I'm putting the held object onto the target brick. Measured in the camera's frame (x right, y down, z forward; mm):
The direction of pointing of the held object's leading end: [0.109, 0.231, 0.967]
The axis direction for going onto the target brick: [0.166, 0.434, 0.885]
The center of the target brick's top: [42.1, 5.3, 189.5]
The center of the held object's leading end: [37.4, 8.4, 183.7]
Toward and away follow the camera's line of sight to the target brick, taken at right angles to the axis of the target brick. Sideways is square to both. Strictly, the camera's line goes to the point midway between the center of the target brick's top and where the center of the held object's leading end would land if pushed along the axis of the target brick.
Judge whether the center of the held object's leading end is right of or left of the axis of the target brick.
Left

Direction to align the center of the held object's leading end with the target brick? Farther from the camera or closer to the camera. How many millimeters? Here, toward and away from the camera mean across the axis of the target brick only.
Farther, 5.8 mm

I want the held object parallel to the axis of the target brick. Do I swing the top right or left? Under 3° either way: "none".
Left

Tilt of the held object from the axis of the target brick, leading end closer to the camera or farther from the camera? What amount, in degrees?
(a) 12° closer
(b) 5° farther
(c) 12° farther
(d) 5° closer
c
